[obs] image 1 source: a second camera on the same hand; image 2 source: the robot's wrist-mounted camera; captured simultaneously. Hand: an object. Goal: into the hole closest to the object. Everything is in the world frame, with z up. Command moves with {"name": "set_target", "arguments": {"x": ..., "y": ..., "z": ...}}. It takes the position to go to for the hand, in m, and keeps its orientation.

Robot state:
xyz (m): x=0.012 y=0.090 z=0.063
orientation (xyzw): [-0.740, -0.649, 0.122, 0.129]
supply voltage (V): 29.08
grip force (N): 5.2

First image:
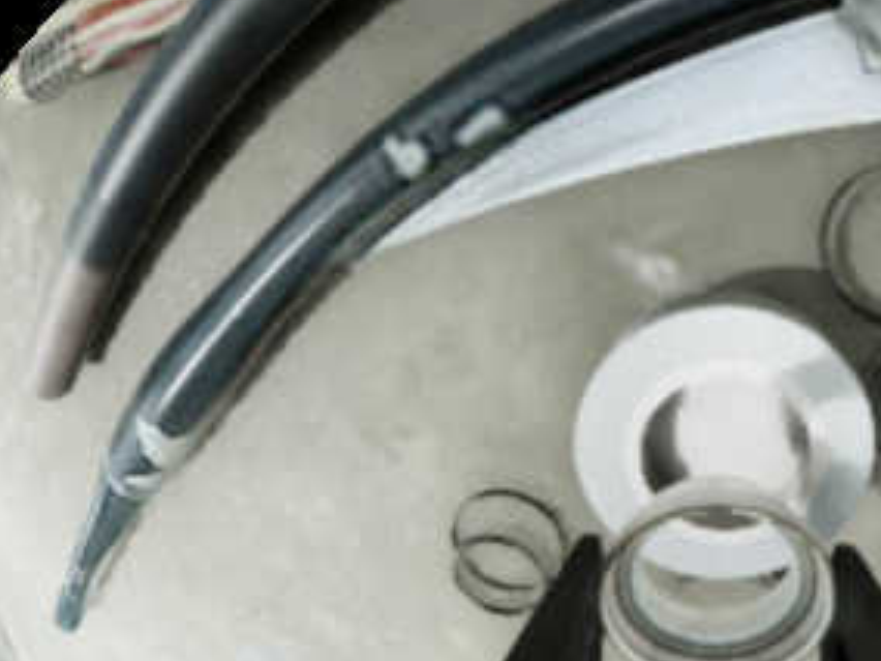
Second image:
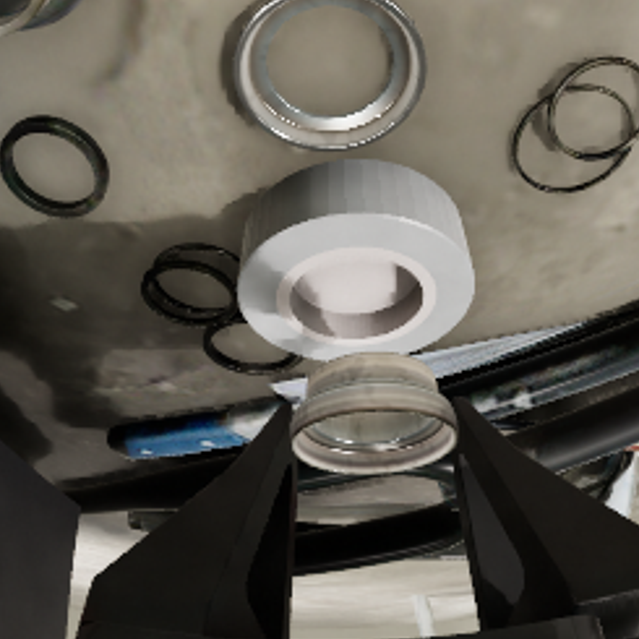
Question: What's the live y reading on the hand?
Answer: 0.090
